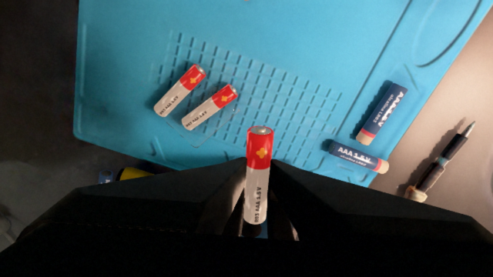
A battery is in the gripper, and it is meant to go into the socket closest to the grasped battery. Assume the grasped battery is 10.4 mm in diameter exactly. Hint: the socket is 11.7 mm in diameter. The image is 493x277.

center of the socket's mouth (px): (250, 228)
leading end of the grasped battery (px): (254, 217)
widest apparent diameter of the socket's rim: 24 px
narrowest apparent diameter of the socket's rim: 18 px
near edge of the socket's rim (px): (249, 237)
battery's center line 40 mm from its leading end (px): (260, 137)
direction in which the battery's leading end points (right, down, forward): [-0.04, 0.91, 0.41]
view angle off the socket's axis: 46 deg
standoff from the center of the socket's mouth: 12 mm
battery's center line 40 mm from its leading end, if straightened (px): (259, 137)
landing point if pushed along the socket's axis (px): (253, 236)

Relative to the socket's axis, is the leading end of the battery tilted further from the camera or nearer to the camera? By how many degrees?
0 deg

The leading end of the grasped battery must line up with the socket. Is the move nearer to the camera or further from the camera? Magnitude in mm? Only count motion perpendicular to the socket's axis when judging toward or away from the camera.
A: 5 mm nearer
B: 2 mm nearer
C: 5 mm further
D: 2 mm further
C

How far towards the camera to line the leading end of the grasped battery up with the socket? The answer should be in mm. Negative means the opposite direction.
-5

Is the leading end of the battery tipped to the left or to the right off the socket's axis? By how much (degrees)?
0 deg

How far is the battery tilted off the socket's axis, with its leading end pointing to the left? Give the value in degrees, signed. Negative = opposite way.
0
